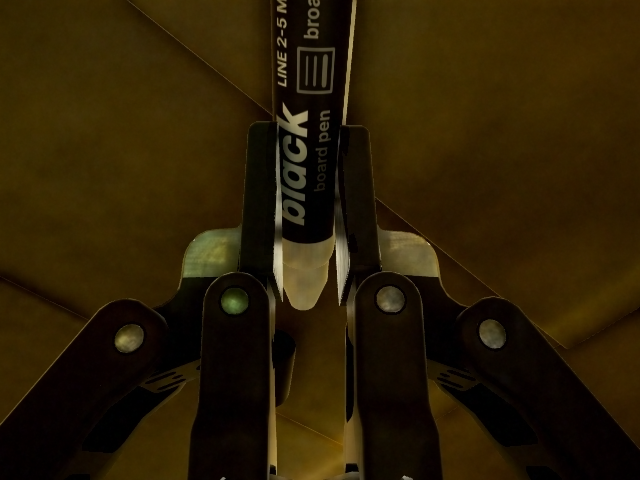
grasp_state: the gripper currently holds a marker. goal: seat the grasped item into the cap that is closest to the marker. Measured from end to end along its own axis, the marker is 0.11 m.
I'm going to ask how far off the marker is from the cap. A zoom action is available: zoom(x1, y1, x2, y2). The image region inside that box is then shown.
zoom(200, 170, 490, 460)
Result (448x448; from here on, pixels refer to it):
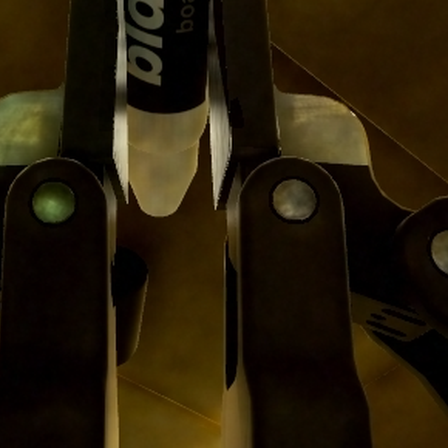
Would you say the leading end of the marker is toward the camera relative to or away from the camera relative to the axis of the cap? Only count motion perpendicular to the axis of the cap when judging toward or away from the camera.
toward
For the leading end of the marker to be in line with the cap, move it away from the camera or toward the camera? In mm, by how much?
away, 3.8 mm
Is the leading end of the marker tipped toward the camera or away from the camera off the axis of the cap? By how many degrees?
away, 3°
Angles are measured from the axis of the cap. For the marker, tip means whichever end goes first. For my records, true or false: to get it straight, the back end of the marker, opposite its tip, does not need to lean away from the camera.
False
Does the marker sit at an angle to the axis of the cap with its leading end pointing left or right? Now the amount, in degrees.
right, 10°
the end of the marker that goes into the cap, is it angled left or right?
right
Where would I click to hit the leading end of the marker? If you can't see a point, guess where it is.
(159, 203)
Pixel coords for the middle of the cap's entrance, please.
(115, 269)
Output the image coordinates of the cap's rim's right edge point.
(146, 277)
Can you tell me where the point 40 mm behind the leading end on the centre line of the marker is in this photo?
(165, 31)
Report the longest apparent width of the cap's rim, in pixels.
65 px
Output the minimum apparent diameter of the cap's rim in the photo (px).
47 px
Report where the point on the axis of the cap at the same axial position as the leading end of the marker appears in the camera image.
(135, 185)
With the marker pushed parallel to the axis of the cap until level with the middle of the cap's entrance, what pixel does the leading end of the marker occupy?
(136, 287)
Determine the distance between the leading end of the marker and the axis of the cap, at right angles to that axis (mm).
6.7 mm
